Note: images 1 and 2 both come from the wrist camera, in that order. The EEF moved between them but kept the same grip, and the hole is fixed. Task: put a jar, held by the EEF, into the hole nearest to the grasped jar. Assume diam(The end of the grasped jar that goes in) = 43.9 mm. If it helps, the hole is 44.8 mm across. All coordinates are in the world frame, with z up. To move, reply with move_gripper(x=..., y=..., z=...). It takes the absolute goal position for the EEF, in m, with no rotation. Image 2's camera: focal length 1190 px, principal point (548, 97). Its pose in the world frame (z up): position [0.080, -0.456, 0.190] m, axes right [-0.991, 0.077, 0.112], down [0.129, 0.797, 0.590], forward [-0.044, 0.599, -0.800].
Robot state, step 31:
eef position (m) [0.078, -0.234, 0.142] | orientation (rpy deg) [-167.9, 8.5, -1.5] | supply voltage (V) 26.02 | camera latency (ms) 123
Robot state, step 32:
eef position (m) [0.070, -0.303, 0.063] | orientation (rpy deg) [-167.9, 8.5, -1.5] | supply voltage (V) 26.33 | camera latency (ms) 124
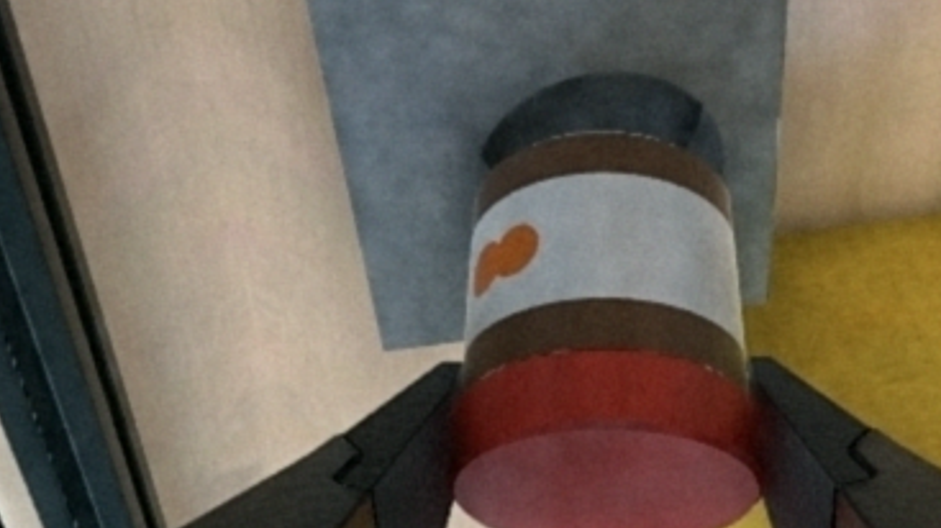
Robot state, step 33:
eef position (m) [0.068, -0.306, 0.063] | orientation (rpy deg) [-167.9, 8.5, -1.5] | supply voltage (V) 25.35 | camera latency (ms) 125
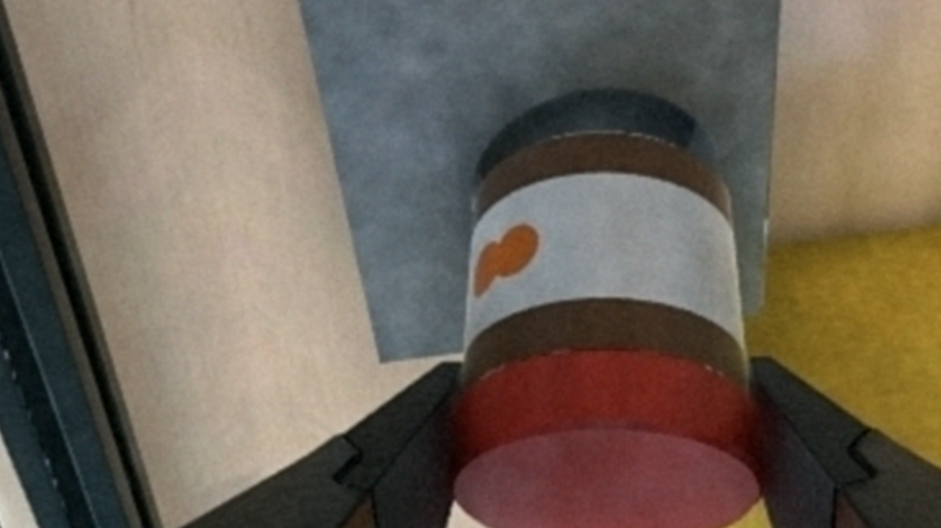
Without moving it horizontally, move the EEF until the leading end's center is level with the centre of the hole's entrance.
move_gripper(x=0.068, y=-0.306, z=0.055)
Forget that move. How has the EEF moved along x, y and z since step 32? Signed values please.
[-0.002, -0.003, 0.000]
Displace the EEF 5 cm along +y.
move_gripper(x=0.068, y=-0.256, z=0.063)
